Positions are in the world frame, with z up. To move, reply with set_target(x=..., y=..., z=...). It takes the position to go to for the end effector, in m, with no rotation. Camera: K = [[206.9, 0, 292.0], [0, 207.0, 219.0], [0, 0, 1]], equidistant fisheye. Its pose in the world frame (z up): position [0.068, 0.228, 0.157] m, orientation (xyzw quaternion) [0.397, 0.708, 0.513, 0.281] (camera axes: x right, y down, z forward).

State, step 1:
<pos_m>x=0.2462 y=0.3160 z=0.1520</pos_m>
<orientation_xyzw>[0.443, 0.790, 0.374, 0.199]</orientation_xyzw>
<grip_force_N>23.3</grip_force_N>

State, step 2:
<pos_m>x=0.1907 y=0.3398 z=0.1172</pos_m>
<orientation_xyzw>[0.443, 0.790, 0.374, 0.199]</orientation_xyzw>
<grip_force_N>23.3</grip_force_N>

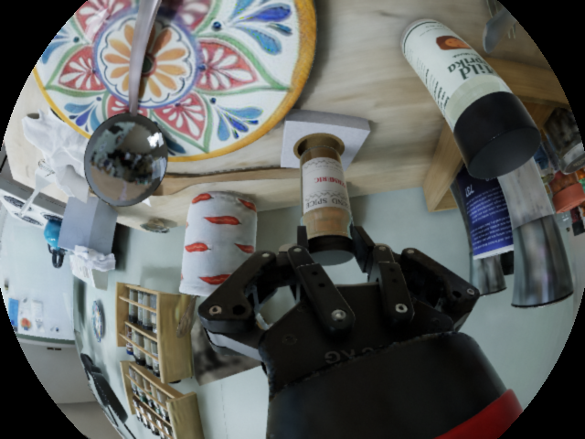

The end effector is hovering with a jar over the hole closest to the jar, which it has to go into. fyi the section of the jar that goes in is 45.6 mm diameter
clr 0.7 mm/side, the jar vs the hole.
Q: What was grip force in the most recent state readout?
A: 23.3 N
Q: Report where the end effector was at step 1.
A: x=0.2462 y=0.3160 z=0.1520
